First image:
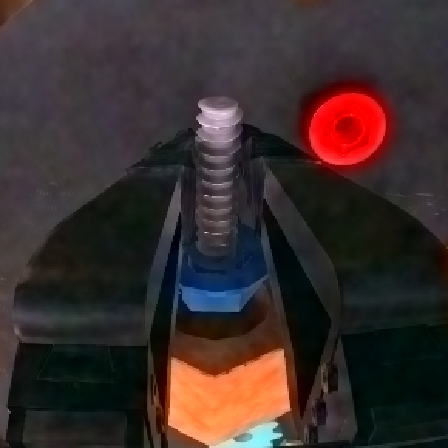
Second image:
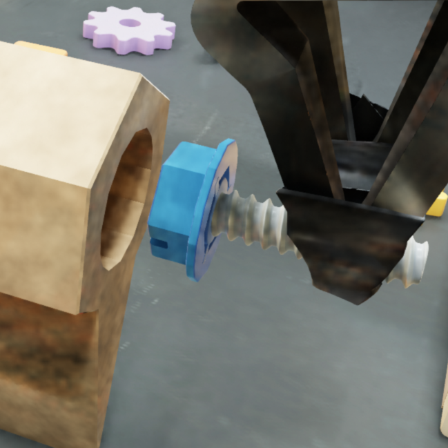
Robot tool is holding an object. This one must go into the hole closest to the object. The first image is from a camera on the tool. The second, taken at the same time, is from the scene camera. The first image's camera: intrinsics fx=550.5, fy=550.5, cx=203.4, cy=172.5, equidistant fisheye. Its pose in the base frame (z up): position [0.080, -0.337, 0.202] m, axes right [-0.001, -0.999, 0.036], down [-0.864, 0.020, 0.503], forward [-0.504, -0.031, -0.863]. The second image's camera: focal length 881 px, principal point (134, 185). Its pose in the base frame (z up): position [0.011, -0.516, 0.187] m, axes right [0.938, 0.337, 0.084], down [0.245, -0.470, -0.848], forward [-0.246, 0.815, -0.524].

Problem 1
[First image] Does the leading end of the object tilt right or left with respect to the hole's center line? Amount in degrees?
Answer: 0°
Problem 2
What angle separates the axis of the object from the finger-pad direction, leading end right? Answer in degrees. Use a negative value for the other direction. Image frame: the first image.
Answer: -1
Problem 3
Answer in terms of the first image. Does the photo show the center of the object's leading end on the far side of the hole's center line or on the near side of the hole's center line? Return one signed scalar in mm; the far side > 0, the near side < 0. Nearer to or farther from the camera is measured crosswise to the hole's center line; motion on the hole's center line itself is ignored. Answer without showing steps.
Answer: -3.0
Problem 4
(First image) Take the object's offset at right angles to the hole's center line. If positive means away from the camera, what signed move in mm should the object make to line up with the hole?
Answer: +3.0 mm
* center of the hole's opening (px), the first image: (215, 299)
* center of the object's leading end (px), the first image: (215, 285)
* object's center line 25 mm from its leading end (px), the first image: (217, 218)
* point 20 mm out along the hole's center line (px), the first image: (216, 251)
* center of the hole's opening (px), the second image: (127, 199)
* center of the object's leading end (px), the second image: (164, 197)
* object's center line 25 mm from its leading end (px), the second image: (267, 224)
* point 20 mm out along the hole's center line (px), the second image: (207, 220)
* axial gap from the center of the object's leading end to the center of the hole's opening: 9.1 mm
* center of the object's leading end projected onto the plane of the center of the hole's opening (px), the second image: (129, 188)
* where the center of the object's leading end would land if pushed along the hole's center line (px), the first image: (215, 306)
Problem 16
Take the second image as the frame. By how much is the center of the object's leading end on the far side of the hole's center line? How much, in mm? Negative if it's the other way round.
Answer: -1.5
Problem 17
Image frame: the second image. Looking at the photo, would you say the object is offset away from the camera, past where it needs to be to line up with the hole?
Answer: No
